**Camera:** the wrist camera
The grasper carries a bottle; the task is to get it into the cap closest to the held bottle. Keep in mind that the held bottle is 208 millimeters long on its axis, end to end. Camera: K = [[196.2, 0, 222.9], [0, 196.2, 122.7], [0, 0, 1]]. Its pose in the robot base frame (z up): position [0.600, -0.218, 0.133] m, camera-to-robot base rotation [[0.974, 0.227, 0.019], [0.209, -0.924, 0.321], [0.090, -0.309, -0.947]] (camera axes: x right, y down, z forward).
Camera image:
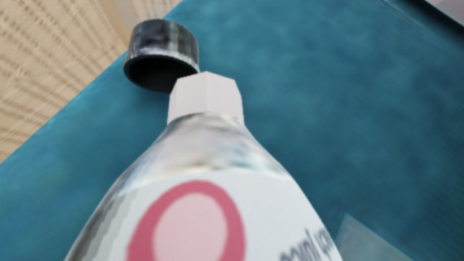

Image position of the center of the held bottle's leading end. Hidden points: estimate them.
(206, 95)
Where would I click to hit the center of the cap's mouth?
(163, 77)
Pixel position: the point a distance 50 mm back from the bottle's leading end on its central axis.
(207, 242)
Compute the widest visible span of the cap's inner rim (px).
68 px
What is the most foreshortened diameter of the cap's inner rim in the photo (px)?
33 px
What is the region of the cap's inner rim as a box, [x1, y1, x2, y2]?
[128, 57, 195, 92]
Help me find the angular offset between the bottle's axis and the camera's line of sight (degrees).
54.8°
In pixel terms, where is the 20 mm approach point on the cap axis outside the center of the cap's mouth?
(160, 118)
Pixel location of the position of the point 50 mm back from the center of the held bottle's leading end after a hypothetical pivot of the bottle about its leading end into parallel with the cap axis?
(207, 238)
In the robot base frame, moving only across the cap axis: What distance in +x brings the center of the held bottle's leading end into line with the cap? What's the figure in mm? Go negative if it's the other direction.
-18.7
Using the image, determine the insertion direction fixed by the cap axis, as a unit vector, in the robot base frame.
[-0.24, 0.97, 0.00]
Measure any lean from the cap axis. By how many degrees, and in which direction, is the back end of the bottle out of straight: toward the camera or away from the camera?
9.2°, toward the camera
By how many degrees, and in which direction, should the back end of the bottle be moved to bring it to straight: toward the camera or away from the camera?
9.2°, away from the camera
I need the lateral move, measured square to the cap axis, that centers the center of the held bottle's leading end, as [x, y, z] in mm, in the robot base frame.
[-18.7, -4.7, -10.3]
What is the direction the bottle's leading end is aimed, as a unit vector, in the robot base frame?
[-0.24, 0.96, -0.16]
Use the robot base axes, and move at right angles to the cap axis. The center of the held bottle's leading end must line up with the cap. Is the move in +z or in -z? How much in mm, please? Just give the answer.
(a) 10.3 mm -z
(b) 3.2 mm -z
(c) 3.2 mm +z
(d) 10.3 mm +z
a
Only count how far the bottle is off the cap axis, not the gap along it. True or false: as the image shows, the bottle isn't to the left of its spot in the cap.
True
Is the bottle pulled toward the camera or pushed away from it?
pulled
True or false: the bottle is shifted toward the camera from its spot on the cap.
True
